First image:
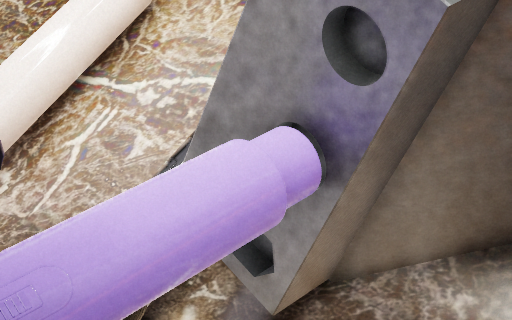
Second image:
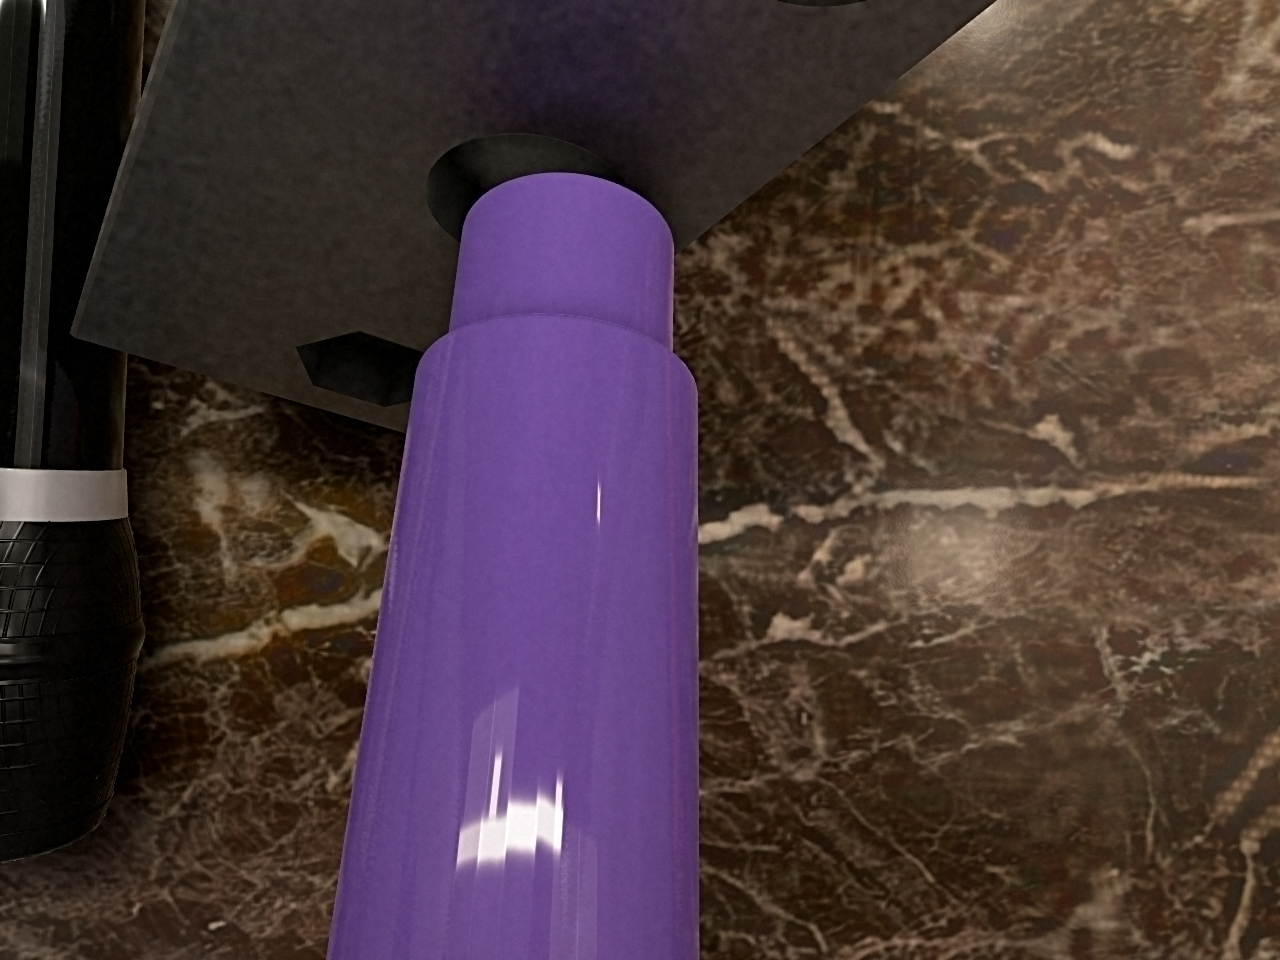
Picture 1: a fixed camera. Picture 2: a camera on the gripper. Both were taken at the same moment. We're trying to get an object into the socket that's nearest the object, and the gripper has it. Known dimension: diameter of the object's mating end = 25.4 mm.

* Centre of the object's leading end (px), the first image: (294, 160)
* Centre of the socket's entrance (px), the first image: (297, 157)
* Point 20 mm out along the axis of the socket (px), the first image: (257, 179)
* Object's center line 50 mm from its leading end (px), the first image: (185, 219)
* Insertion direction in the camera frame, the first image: [0.69, -0.37, 0.62]
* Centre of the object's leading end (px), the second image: (569, 238)
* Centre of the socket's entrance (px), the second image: (530, 206)
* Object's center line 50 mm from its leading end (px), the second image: (539, 646)
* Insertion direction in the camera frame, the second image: [0.03, -0.92, 0.39]
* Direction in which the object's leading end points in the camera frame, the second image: [0.03, -0.92, 0.40]
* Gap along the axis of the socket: 7 mm
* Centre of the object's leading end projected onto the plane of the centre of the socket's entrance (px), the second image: (572, 192)
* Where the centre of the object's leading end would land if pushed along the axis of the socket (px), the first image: (308, 152)
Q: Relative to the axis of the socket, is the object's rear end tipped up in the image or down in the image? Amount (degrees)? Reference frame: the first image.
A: 0°
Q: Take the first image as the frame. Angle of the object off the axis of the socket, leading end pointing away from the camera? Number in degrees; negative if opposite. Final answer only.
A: 0
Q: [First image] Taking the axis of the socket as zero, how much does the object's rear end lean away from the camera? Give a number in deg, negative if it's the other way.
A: 0
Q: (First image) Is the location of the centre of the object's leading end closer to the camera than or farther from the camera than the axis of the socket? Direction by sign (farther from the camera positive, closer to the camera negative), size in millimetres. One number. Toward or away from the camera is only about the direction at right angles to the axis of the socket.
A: -6
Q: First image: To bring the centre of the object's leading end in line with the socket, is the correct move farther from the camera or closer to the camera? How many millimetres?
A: Farther, 6 mm
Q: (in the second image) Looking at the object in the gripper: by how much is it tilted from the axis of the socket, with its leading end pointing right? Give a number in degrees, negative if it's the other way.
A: 0
